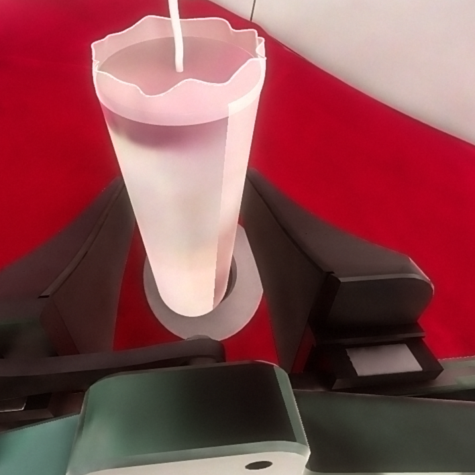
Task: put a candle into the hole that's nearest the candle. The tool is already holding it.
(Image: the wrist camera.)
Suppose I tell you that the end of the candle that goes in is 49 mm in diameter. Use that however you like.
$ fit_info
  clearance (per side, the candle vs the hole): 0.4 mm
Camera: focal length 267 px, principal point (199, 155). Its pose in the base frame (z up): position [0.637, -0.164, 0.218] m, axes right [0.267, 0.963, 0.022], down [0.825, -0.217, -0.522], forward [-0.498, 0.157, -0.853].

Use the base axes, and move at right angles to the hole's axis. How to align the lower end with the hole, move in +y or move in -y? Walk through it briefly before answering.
Move right ≈ 8.7 mm, along [0.27, 0.96, 0.00]
Move down in the image ≈ -7.4 mm, along [0.96, -0.27, 0.00]
y: 8.7 × 0.96 + -7.4 × -0.27 = 10.3 mm
Final answer: +y
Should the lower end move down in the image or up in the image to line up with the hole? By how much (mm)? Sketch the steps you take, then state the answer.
Lower end at (192, 278), hole at (204, 269)
Gap along the axis ≈ 11.5 mm
Pushed straight in, it lands at (192, 280)
Its miss has a component of 10.8 px down in the image
Scale that way ≈ 1.46 px/mm
Offset = 10.8 / 1.46 = 7.4 mm
Final answer: up, 7.4 mm
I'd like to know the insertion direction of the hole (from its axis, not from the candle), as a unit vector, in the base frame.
[0.00, 0.00, -1.00]
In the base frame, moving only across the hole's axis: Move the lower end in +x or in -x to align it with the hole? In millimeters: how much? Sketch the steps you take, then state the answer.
Move right ≈ 8.7 mm, along [0.27, 0.96, 0.00]
Move down in the image ≈ -7.4 mm, along [0.96, -0.27, 0.00]
x: 8.7 × 0.27 + -7.4 × 0.96 = -4.8 mm
Final answer: -x, 4.8 mm
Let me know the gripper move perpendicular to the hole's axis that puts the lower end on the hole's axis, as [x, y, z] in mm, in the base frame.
[-4.8, 10.4, 0.0]
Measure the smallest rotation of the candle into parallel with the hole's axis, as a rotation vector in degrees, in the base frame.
[2, 14, 0]
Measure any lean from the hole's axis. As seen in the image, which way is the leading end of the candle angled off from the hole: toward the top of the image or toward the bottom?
bottom
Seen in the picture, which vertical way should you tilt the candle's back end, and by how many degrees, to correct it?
Down, 14°
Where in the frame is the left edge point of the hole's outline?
(170, 269)
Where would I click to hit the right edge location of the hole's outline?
(237, 269)
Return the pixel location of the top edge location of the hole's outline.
(203, 235)
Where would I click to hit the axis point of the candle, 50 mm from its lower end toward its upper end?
(190, 243)
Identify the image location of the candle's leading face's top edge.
(192, 245)
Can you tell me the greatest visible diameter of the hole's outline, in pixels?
72 px
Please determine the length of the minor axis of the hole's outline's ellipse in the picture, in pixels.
66 px
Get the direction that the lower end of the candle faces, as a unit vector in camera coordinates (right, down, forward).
[0.00, 0.72, 0.70]
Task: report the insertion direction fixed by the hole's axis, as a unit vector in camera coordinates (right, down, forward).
[-0.02, 0.52, 0.85]
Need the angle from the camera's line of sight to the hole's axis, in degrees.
9 deg
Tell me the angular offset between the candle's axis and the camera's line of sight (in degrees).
21 deg
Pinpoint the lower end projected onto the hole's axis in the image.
(204, 266)
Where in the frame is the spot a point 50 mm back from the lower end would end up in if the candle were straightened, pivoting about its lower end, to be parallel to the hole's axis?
(192, 265)
